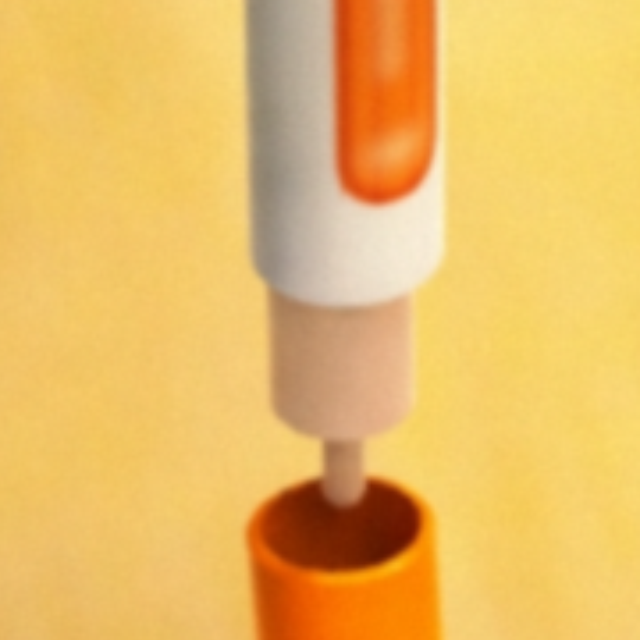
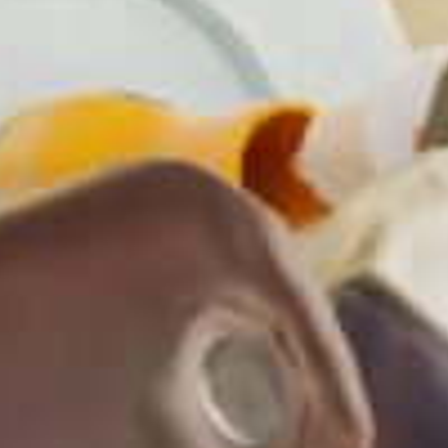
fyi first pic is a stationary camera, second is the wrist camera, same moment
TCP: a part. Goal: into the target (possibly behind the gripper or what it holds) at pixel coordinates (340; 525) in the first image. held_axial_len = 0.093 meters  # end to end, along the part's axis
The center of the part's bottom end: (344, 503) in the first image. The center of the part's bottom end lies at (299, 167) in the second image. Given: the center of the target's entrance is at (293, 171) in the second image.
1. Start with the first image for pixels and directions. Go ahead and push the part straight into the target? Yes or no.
No. Tilt the part's tail end 2.4 degrees left and 3.4 degrees away from the camera, pivoting on its leading end. Then push it straight in.
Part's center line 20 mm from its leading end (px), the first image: (337, 207)
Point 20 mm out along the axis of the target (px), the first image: (317, 218)
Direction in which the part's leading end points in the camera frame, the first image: [0.00, 0.80, 0.60]
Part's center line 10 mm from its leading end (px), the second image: (369, 151)
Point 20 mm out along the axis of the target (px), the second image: (425, 156)
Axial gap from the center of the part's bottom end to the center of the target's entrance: 1.4 mm
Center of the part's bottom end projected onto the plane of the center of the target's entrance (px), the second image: (291, 168)
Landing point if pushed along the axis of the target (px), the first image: (345, 523)

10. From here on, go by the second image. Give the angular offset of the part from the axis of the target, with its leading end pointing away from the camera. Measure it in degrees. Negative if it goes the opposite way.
-3.1

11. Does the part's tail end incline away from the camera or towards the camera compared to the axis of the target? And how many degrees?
3.1 degrees away

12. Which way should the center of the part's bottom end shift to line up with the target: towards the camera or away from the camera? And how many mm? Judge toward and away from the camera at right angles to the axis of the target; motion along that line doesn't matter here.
0.1 mm away
